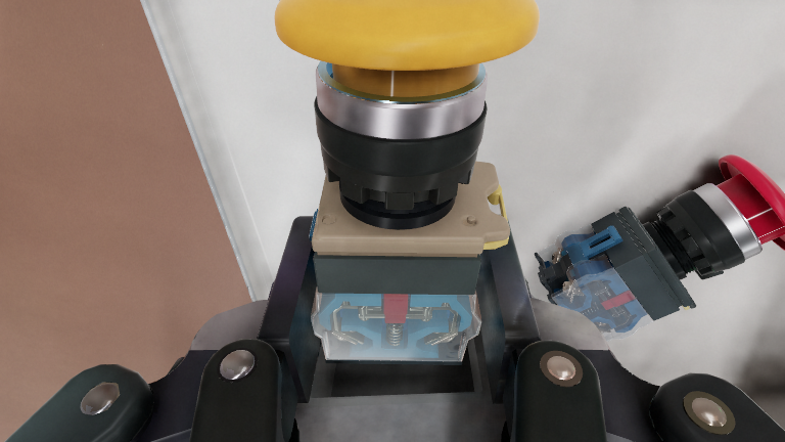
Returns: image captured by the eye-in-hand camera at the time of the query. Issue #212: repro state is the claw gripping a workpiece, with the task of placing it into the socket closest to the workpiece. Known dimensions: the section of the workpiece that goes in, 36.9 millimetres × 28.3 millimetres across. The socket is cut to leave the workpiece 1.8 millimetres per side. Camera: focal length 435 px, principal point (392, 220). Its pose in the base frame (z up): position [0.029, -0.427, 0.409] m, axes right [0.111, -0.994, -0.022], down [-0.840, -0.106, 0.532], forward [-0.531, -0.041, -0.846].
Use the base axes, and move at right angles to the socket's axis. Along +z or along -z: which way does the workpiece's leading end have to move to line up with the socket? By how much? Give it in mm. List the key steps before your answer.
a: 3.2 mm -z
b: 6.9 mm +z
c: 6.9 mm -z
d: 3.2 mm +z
Move right ≈ -0.1 mm, along [0.20, -0.97, -0.11]
Move to the far side ≈ -3.2 mm, along [-0.02, 0.11, -0.99]
z: -0.1 × -0.11 + -3.2 × -0.99 = 3.2 mm
=> d
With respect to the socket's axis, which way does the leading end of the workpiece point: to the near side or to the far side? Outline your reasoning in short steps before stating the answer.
If it were straight, the workpiece would be seen about 45° from end-on
It's seen about 37° from end-on
Its back end leans 45 - 37 = 8° to the near side, so its leading end points to the far side
=> Far side
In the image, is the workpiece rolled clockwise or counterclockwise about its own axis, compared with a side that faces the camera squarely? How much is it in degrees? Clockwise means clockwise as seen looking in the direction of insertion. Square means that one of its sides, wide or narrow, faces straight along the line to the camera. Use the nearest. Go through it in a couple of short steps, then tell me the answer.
Across its leading end, its midline runs from (332, 318) to (454, 319)
Square to the camera, that would run from (332, 316) to (454, 320)
So it's rolled about 1° counterclockwise
=> 1° counterclockwise
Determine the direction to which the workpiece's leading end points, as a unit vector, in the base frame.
[-0.99, -0.09, -0.14]
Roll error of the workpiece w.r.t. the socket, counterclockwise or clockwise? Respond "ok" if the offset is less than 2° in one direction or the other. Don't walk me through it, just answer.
ok
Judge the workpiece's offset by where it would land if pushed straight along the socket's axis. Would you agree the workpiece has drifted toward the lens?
No
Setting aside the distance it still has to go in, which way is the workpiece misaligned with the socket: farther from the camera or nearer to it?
Farther
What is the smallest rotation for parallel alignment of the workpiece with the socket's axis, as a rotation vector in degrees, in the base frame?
[-2, 8, 7]
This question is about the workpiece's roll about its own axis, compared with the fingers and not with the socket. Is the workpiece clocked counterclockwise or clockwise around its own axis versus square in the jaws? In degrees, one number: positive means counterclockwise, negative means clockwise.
1
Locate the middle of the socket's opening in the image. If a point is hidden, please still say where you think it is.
(396, 342)
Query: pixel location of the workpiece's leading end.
(393, 318)
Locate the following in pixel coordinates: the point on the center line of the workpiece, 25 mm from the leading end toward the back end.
(395, 250)
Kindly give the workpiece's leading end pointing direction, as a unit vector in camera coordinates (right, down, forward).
[-0.02, 0.76, 0.64]
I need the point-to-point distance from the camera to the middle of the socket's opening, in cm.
11.9 cm
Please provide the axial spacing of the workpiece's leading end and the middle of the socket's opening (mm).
5.3
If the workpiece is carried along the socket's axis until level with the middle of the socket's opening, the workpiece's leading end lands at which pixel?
(395, 333)
